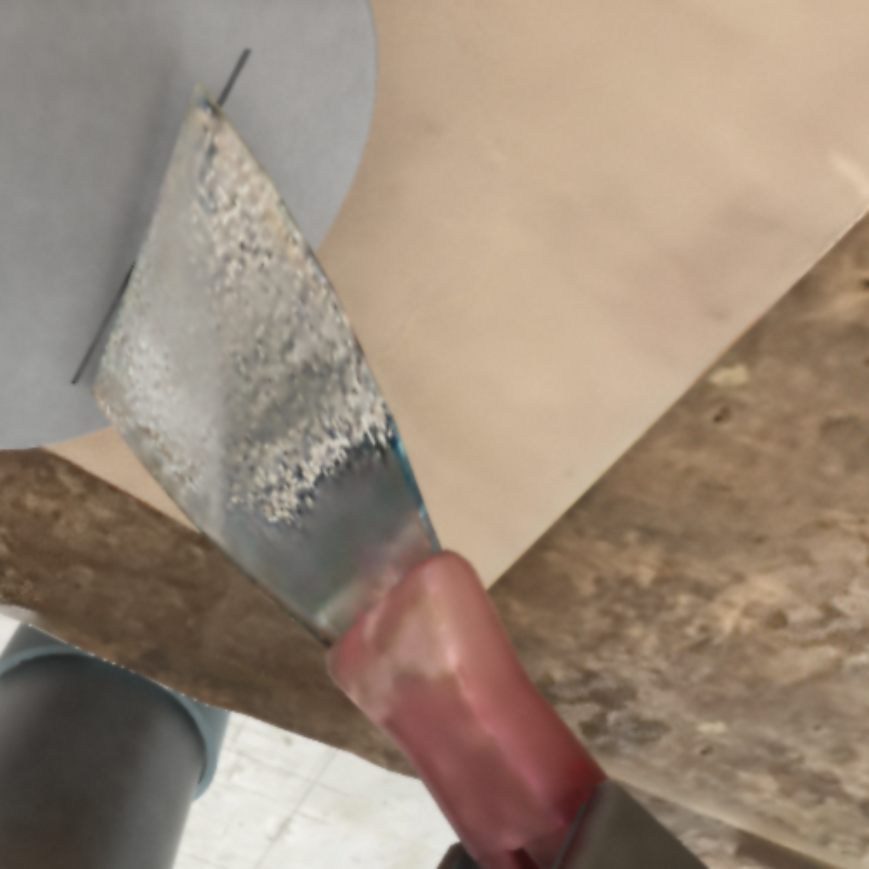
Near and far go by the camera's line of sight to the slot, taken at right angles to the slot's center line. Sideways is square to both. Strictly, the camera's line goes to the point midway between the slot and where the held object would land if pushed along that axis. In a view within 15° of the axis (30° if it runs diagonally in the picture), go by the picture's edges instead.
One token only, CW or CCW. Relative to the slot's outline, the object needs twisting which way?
CW

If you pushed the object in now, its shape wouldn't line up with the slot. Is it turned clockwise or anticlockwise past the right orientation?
It's turned anticlockwise past it.

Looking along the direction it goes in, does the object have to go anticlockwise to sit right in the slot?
No

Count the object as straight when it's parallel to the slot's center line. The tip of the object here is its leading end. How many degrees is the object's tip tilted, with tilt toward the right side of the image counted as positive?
5°

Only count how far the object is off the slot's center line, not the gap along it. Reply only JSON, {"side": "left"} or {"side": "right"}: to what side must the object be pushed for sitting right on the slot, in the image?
{"side": "right"}

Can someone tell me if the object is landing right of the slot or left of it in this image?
It's landing left of it.

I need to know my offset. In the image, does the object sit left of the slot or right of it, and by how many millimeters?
Left of it, 5.8 mm
